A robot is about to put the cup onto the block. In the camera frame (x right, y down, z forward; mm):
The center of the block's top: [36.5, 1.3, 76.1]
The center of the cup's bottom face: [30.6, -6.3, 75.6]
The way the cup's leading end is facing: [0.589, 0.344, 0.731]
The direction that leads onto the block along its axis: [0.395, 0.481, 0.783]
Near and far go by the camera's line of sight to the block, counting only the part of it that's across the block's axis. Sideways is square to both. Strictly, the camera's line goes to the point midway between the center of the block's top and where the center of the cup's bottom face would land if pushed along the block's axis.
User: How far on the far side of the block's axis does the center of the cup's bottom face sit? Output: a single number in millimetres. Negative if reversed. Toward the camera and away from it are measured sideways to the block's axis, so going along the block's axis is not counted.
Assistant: +5.6

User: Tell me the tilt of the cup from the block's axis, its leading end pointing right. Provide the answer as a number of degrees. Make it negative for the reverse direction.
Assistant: +12

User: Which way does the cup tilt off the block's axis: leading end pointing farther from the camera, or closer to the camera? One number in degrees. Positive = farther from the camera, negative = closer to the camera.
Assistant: +7

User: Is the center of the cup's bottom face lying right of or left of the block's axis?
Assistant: Left
